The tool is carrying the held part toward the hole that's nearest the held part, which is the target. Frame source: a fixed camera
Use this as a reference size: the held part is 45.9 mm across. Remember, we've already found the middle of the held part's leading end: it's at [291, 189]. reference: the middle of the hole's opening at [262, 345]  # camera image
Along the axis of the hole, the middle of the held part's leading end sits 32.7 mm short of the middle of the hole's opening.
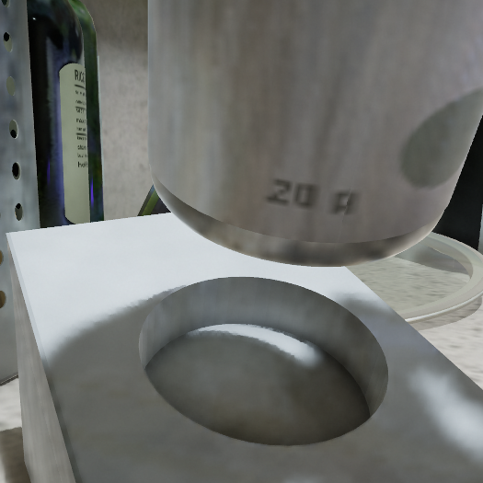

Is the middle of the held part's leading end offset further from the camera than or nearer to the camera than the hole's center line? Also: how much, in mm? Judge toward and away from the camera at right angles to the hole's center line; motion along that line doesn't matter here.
0.1 mm further
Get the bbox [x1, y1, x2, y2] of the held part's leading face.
[156, 131, 430, 274]
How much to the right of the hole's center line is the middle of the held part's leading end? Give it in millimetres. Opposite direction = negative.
0.1
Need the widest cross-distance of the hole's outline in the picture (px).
253
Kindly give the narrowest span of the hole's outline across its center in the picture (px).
164
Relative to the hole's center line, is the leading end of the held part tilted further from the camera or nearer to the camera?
further
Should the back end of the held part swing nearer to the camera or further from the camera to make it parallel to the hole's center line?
further
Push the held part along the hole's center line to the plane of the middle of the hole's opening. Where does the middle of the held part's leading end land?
[263, 345]
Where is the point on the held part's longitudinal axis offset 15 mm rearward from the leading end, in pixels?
[307, 99]
